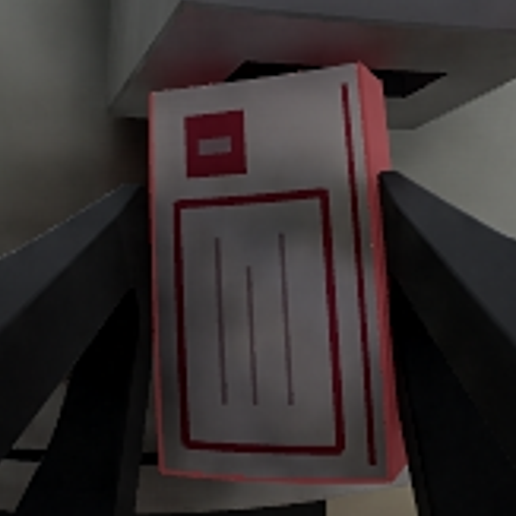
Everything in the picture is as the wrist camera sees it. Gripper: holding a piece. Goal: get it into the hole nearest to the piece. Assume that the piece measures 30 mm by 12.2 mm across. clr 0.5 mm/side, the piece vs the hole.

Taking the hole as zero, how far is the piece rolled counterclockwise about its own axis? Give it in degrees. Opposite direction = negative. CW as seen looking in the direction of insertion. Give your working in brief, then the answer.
Across its leading end, its midline runs from [168, 100] to [372, 71]
Matched to the hole, that would run from [158, 83] to [363, 90]
So it's rolled about 41° counterclockwise
Answer: 41
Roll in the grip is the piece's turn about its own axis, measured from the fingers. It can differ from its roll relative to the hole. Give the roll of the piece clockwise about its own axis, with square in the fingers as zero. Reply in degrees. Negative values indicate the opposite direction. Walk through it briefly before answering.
Across its leading end, its midline runs from [168, 100] to [372, 71]
Square in the fingers, that would run from [157, 93] to [374, 80]
So it's rolled about 19° counterclockwise
Answer: -19
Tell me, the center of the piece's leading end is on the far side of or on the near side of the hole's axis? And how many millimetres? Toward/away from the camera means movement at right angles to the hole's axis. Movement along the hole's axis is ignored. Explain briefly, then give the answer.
Leading end at [265, 88], hole at [334, 81]
Gap along the axis ≈ 1.5 mm
Pushed straight in, it lands at [265, 77]
Its miss has a component of 8.2 px to the near side
Scale that way ≈ 2.0 px/mm
Offset = 8.2 / 2.0 = 4.1 mm
Answer: Near side, 4.1 mm
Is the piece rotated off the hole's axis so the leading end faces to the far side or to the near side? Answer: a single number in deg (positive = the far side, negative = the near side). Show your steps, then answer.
If it were straight, the piece would be seen about 74° from end-on
It's seen about 76° from end-on
Its rear end leans 76 - 74 = 2° to the far side, so its leading end points to the near side
Answer: -2
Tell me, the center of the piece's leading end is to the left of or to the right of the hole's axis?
Left
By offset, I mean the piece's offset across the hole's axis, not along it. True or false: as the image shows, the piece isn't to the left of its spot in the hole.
False
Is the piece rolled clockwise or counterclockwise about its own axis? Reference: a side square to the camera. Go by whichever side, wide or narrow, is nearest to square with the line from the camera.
Counterclockwise
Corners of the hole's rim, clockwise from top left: [216, 87], [245, 60], [450, 72], [405, 97]
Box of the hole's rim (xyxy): [216, 60, 450, 97]
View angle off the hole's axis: 74 degrees
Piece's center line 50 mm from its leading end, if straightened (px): [278, 453]
